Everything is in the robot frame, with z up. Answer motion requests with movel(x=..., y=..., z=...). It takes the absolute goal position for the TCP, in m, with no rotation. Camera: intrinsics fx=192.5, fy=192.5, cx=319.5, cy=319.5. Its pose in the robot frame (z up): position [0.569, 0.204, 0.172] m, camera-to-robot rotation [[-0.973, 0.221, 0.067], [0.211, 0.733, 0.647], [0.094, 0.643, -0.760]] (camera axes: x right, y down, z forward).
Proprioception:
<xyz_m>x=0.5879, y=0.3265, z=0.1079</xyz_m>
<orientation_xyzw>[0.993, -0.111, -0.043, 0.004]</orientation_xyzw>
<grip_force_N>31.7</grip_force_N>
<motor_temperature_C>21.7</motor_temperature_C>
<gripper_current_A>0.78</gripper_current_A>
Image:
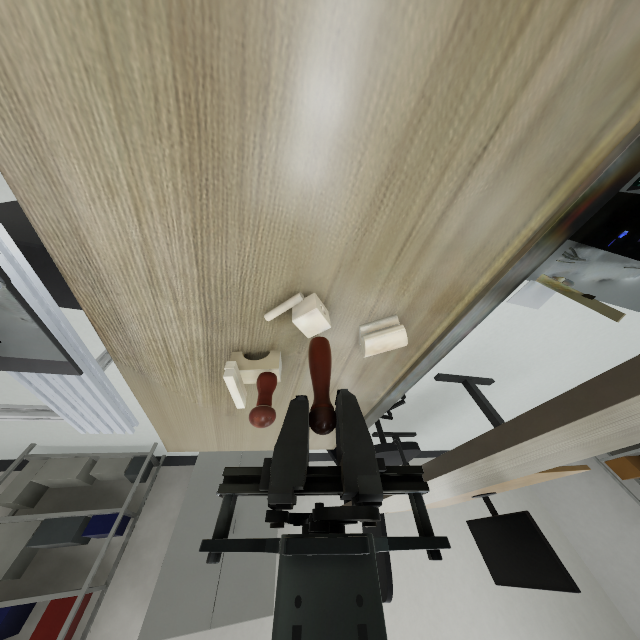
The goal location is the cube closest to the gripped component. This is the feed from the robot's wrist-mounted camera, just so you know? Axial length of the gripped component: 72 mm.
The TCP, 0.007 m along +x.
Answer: movel(x=0.5949, y=0.3265, z=0.1079)
